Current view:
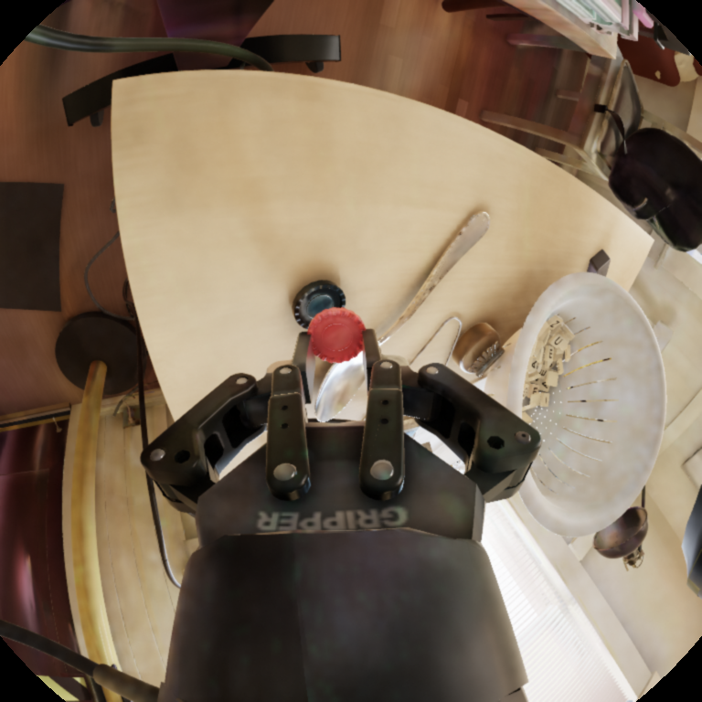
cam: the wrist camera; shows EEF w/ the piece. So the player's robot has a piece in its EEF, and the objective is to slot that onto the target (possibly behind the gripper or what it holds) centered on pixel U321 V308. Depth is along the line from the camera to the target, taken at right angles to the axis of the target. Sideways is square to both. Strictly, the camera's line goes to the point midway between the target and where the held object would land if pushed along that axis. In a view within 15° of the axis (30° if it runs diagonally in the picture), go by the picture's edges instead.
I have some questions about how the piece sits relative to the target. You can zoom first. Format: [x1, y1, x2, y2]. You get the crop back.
[260, 260, 400, 400]
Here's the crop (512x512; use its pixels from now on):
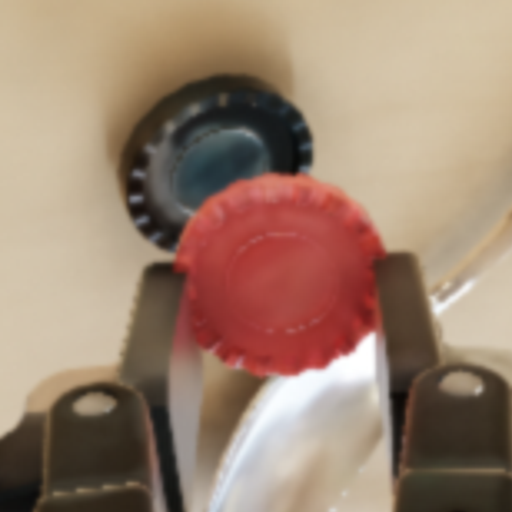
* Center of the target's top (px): [223, 177]
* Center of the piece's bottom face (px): [280, 270]
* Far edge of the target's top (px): [263, 237]
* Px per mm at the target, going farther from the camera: 4.8
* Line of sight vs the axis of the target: 41 deg
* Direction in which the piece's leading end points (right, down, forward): [-0.06, -0.50, 0.87]
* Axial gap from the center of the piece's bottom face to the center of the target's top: 18.5 mm
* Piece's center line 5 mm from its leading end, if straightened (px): [294, 291]
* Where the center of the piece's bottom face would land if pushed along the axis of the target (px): [234, 200]
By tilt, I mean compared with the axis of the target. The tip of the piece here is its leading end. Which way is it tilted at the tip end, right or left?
right
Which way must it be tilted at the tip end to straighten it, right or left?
left
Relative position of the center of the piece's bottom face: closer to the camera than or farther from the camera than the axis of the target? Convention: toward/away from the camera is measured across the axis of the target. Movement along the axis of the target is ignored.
Farther
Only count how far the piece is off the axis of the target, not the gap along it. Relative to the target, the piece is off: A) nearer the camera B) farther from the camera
B
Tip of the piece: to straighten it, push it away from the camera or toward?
Toward
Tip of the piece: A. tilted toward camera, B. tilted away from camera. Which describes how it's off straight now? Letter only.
B
